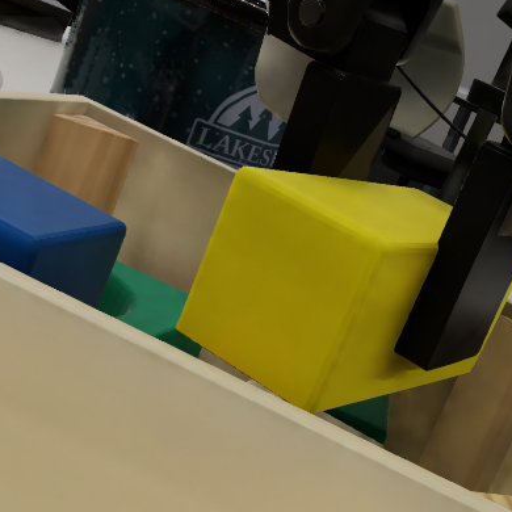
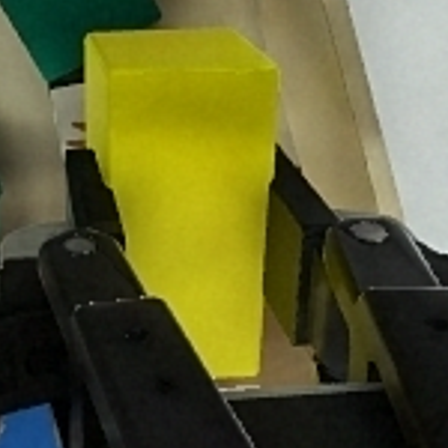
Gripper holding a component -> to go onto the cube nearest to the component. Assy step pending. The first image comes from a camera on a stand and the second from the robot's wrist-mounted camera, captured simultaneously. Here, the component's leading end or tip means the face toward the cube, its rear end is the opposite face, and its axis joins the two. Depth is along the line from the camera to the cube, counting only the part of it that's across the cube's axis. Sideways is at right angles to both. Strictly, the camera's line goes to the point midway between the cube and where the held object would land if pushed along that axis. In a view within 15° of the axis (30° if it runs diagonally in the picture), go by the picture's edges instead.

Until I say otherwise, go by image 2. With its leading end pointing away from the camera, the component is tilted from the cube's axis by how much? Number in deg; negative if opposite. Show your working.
Leading end at (156, 172)
20 mm back along its center line: (174, 214)
If it were straight, that would be at (175, 210)
The difference has a component of 3.3 px away from the camera
At about 5.02 px/mm, that's 3.3 / 5.02 = 0.7 mm
Its rear end leans asin(0.7 / 20) = 2° that way, so its leading end points toward the camera
=> -2
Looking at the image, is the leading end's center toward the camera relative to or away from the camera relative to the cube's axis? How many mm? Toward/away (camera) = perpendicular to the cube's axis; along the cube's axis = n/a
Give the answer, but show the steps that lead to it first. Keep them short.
Image 2: leading end at (156, 172), cube at (128, 140)
Image 1: leading end at (338, 353), cube at (292, 425)
Let g be the gap along the axis, d the offset away from image 2's camera, and s the offset to the right in image 2
s ≈ 2.5 mm
In image 2 it looks 8.3 mm out along the axis: 0.34 g + 0.94 d - 0.02 s = 8.3
In image 1 it looks 15.0 mm out along the axis: 0.93 g - 0.36 d - 0.02 s = 15.0
Solving: g = 17.2 mm, d = 2.7 mm
=> 2.7 mm away
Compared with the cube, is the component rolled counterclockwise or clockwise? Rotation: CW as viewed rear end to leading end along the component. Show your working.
Across its leading end, its midline runs from (85, 175) to (227, 170)
Matched to the cube, that would run from (86, 186) to (227, 159)
So it's rolled about 9° clockwise
=> Clockwise
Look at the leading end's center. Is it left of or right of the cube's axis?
Right
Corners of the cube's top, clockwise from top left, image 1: (182, 401), (260, 373), (390, 446), (330, 487)
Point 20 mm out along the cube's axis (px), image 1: (333, 330)
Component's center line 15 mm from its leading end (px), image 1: (369, 278)
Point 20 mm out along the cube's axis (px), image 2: (142, 171)
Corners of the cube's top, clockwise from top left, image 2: (47, 87), (188, 60), (206, 191), (72, 216)
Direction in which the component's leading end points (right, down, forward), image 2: [-0.03, -0.33, 0.94]
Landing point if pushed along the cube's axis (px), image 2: (144, 146)
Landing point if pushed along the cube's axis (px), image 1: (302, 435)
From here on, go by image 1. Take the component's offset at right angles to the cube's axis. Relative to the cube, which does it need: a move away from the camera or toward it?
away
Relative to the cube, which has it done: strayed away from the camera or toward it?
toward
